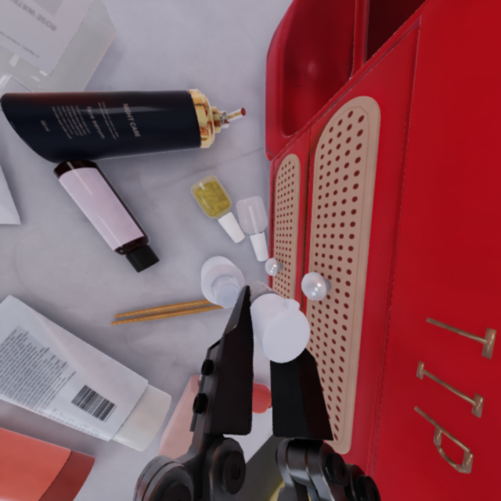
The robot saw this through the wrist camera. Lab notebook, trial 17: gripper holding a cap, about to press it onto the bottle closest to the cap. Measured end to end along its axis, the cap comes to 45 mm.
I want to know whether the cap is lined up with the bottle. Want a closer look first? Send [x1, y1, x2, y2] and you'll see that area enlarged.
[170, 250, 300, 380]
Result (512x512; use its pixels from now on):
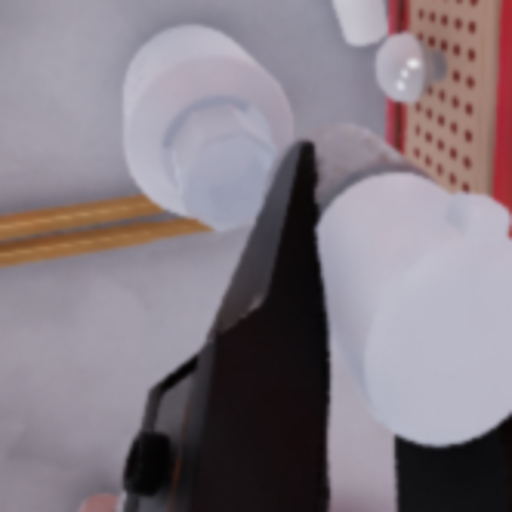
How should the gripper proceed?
Move the cap 15.2 mm left and 1.4 mm down in the image. Then push it straight on.
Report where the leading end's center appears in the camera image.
(330,191)
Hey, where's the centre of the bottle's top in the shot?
(232,180)
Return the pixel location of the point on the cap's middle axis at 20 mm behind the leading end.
(374,241)
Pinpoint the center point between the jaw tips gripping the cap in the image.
(362,169)
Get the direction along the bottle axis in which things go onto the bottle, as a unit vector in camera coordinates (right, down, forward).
[-0.30, -0.10, 0.95]
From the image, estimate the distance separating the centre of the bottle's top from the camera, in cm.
12.3 cm
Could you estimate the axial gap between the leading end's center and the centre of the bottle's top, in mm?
13.2
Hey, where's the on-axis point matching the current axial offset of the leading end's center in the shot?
(245,210)
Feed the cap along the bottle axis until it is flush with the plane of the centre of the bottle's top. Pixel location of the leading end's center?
(309,164)
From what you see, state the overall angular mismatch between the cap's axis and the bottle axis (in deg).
1.2
